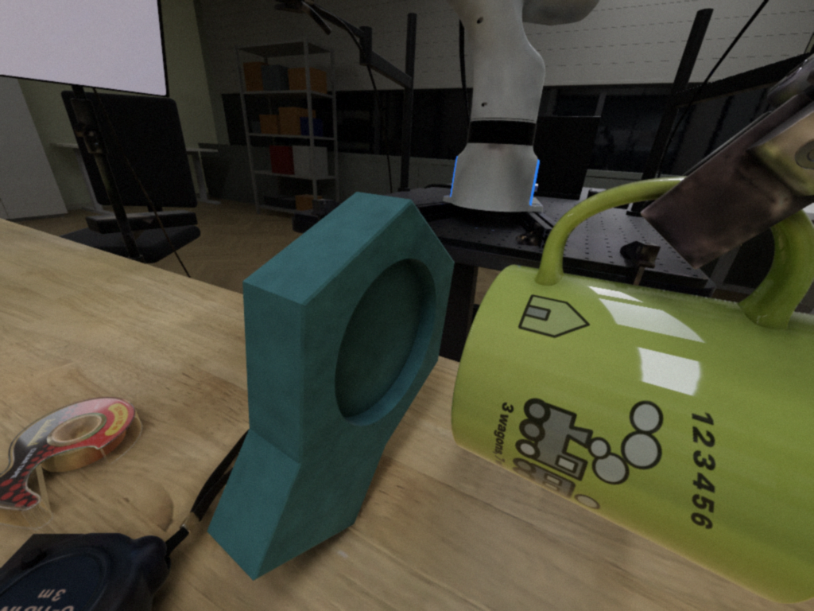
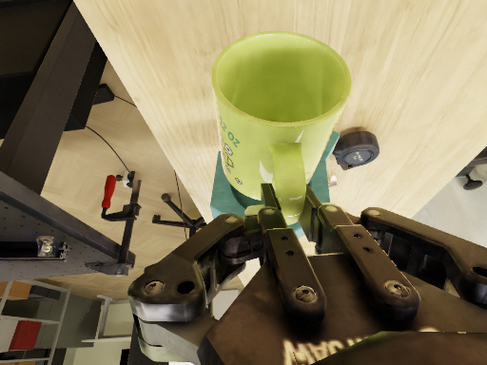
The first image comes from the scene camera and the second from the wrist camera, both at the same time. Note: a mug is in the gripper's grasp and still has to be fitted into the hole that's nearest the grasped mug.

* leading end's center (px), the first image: (490,355)
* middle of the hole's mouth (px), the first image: (395,343)
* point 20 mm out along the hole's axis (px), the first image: (428,356)
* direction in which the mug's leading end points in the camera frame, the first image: [-0.84, -0.24, 0.49]
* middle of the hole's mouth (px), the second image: (270,180)
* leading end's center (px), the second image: (267,160)
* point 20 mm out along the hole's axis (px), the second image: (272,169)
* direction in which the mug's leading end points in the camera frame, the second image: [-0.01, 0.49, 0.87]
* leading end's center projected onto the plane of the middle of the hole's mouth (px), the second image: (264,186)
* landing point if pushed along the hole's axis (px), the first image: (403,324)
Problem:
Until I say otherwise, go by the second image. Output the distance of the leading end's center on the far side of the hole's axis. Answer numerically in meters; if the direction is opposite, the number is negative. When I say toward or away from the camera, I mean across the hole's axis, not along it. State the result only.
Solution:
-0.0095
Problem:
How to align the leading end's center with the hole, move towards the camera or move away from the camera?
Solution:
away
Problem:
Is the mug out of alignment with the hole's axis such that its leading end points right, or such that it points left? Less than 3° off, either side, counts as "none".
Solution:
none
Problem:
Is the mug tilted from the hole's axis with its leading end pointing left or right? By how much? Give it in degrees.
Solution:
left, 1.0°
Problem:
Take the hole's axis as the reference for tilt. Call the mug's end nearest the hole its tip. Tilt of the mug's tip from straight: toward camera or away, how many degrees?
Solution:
Away, 2.1°
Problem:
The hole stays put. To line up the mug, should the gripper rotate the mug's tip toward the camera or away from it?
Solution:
Rotate the tip 2.1° toward the camera.
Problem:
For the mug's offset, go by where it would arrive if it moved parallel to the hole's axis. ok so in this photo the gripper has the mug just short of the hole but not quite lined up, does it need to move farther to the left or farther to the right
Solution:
farther to the right
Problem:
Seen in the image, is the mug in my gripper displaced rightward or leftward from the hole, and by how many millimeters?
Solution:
Leftward, 5.6 mm
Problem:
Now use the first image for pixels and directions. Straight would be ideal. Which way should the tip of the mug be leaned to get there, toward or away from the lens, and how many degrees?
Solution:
Toward the lens, 1.8°
